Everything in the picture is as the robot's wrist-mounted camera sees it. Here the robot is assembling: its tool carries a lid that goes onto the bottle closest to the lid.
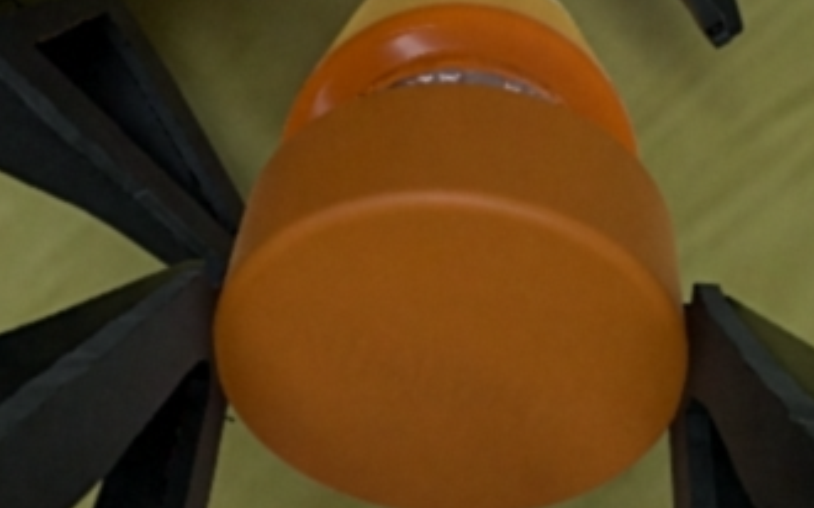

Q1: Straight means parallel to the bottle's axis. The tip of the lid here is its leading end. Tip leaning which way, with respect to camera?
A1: Toward the camera.
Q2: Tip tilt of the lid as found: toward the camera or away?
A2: As found, the tip is tilted 23° toward the camera.
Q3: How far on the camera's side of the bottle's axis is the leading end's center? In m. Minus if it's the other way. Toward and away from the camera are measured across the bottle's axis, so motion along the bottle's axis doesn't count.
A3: -0.0002
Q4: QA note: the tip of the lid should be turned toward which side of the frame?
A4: Left
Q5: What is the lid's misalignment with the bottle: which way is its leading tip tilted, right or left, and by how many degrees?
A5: Right, 2 degrees
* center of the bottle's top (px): (455, 231)
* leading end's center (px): (458, 261)
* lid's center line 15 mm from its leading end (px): (449, 356)
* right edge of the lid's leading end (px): (674, 273)
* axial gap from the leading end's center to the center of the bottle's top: 0.0105 m
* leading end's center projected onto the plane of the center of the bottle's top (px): (458, 232)
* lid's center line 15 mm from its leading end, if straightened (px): (456, 309)
